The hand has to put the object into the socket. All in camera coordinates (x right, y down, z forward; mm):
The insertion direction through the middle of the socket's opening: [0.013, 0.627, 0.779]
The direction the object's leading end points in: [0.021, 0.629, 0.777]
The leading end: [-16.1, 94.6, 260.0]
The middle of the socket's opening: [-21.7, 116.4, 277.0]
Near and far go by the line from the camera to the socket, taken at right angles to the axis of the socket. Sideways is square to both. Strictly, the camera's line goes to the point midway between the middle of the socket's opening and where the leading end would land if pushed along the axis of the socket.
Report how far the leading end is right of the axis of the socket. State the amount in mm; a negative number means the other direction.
7.4
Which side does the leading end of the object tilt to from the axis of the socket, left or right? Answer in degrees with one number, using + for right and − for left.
0
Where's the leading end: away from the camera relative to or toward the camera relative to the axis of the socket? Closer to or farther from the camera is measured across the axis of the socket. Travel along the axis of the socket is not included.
away
